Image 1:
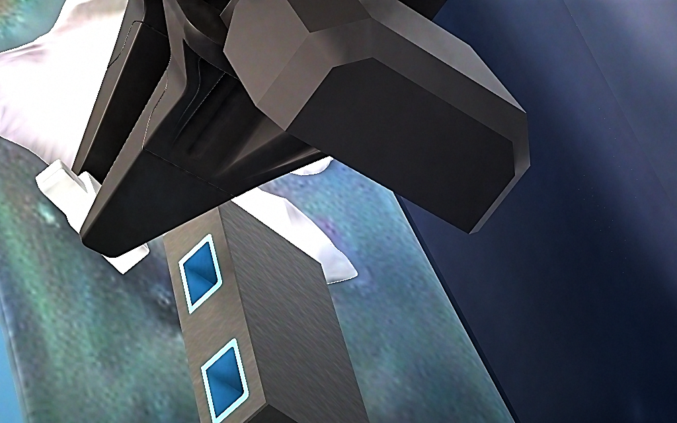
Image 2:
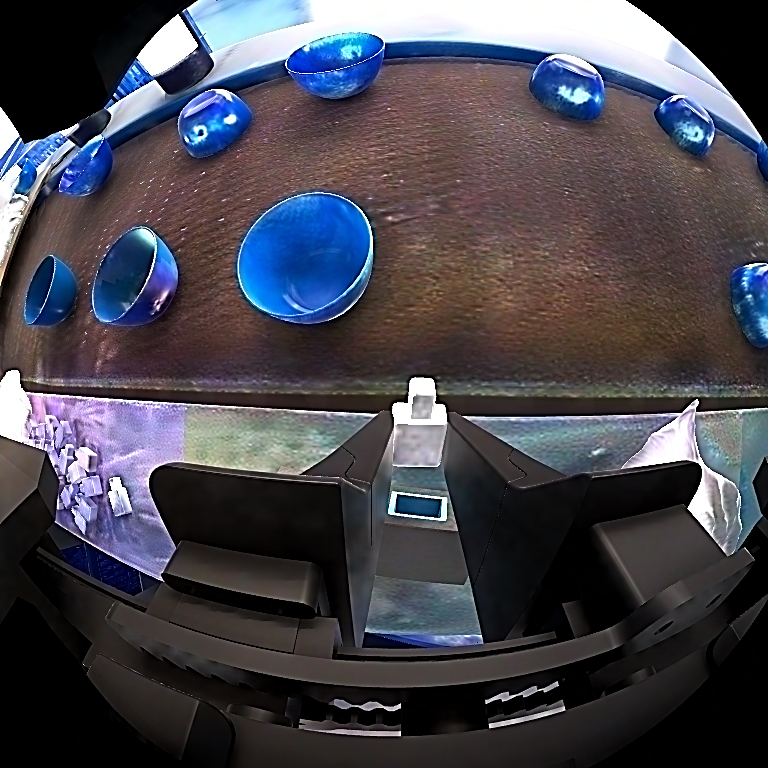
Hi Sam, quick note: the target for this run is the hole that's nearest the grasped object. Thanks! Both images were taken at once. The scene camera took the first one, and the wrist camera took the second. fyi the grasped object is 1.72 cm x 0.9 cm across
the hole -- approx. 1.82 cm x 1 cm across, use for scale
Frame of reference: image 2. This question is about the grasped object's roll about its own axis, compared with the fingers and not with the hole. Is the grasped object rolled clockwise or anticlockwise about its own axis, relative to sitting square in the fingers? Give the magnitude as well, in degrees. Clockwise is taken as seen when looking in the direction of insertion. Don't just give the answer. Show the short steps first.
Across its leading end, its midline runs from [390, 456] to [438, 458]
Square in the fingers, that would run from [390, 457] to [438, 457]
So it's rolled about 1° clockwise
Answer: clockwise, 1°

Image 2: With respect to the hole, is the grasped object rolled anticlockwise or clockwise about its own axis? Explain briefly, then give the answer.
Across its leading end, its midline runs from [390, 456] to [438, 458]
Matched to the hole, that would run from [390, 454] to [438, 460]
So it's rolled about 7° anticlockwise
Answer: anticlockwise

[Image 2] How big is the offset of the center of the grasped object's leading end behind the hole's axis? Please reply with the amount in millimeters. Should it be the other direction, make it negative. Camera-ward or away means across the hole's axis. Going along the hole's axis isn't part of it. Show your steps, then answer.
Image 2: leading end at [414, 457], hole at [418, 506]
Image 1: leading end at [131, 247], hole at [200, 272]
Let g be the gap along the axis, d the offset away from image 2's camera, and s the offset to the right in image 2
s ≈ -3.8 mm
In image 2 it looks 16.8 mm out along the axis: 0.66 g + 0.75 d + 0.02 s = 16.8
In image 1 it looks 4.4 mm across the axis (down is positive): 0.9 d - 0.44 s = 4.4
Solving: g = 22.1 mm, d = 3.0 mm
Answer: 3.0

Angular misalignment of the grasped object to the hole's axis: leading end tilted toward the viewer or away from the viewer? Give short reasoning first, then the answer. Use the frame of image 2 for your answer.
Leading end at [414, 457]
30 mm back along its center line: [422, 392]
If it were straight, that would be at [423, 383]
The difference has a component of 7.7 px toward the viewer
At about 1.59 px/mm, that's 7.7 / 1.59 = 4.8 mm
Its rear end leans asin(4.8 / 30) = 9° that way, so its leading end points away from the viewer
Answer: away

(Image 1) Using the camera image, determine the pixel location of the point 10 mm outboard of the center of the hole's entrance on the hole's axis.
[172, 254]

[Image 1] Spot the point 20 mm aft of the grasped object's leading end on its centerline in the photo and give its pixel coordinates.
[81, 200]

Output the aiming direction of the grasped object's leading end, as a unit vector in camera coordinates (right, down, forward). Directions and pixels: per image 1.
[0.56, 0.60, 0.57]

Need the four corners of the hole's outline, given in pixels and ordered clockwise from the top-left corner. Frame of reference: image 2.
[396, 494], [441, 499], [441, 518], [393, 512]

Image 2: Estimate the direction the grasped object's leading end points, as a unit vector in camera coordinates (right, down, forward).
[-0.02, 0.79, 0.61]

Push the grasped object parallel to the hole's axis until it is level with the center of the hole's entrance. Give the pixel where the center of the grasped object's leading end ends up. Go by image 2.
[409, 499]

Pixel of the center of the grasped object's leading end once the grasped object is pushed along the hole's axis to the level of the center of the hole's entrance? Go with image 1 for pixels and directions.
[194, 289]

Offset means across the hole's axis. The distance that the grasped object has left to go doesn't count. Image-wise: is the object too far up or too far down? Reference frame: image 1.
Too far down

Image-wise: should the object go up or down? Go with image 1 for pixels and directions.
Up
